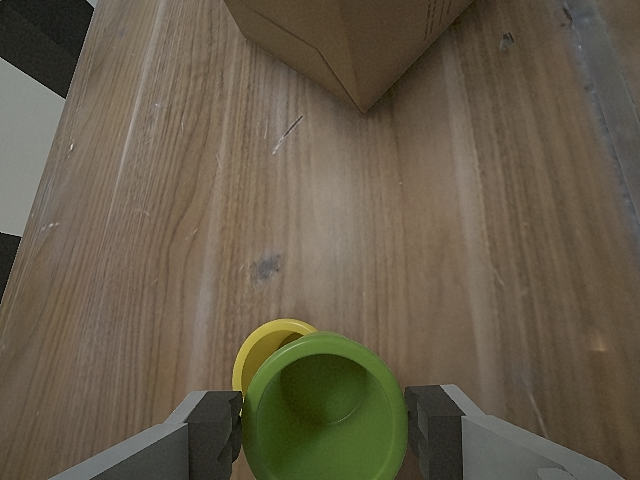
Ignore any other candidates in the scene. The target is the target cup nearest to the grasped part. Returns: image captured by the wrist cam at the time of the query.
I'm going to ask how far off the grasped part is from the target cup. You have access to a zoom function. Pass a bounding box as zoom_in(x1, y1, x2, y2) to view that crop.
zoom_in(190, 150, 520, 480)
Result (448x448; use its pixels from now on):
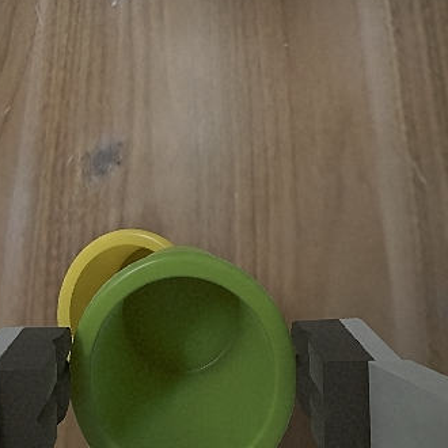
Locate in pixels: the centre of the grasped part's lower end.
[181, 308]
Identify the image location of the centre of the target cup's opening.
[126, 312]
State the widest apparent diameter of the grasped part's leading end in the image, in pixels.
129 px
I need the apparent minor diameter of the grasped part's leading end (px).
122 px
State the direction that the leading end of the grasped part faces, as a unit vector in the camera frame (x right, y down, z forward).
[0.01, 0.11, 0.99]
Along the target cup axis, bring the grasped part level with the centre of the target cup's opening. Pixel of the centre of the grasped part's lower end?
[185, 304]
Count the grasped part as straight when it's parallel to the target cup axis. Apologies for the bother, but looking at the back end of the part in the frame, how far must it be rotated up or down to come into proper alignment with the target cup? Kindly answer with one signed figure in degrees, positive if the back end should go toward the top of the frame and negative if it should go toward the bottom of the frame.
+9°
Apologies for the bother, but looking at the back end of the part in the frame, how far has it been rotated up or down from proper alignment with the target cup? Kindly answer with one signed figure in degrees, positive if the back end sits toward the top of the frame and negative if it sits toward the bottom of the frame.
-9°
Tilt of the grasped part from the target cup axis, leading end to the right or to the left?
Left
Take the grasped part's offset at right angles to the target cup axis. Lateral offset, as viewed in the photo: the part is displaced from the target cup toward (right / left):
Right
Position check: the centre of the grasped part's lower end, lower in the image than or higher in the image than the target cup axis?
Higher
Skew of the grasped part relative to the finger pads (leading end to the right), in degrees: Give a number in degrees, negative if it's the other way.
1
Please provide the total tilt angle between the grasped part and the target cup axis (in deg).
17°
